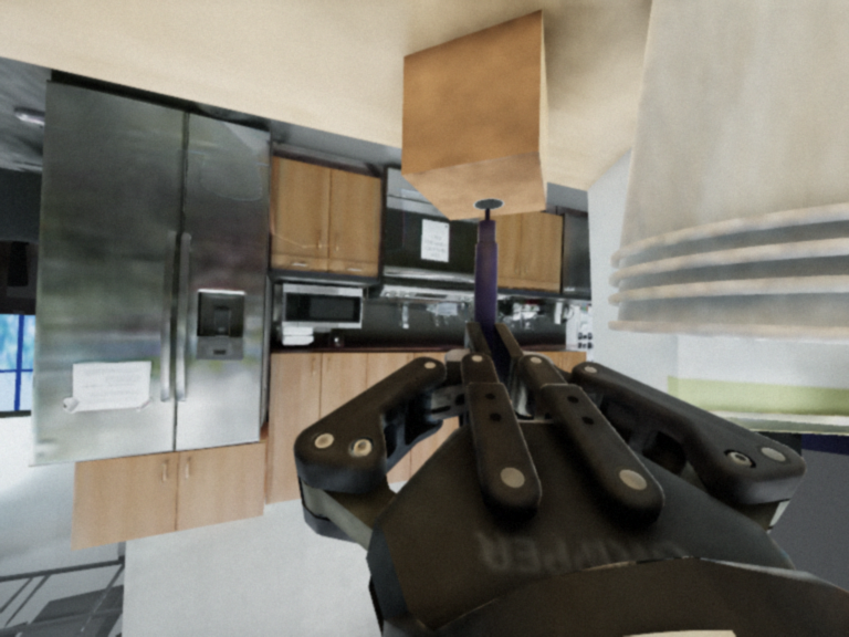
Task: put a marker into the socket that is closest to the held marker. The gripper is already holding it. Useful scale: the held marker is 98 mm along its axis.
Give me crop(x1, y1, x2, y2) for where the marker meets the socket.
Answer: crop(400, 160, 540, 300)
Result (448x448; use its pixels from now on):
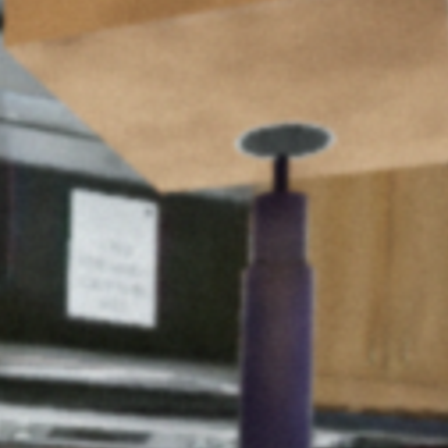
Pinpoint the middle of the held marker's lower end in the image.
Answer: [281, 154]
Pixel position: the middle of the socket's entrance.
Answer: [284, 142]
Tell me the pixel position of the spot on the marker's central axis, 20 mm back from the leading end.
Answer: [278, 276]
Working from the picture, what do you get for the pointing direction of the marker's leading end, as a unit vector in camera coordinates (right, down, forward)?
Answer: [0.03, -1.00, 0.02]
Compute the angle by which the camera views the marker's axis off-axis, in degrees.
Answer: 70
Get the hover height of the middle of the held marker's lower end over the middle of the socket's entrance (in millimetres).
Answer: 0.7
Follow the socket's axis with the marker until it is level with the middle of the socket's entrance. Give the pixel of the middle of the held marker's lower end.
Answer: [281, 149]
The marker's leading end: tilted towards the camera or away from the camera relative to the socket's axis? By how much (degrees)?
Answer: 1 degree away
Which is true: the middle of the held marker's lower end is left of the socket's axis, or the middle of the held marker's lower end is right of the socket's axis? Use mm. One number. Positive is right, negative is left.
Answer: -0.5
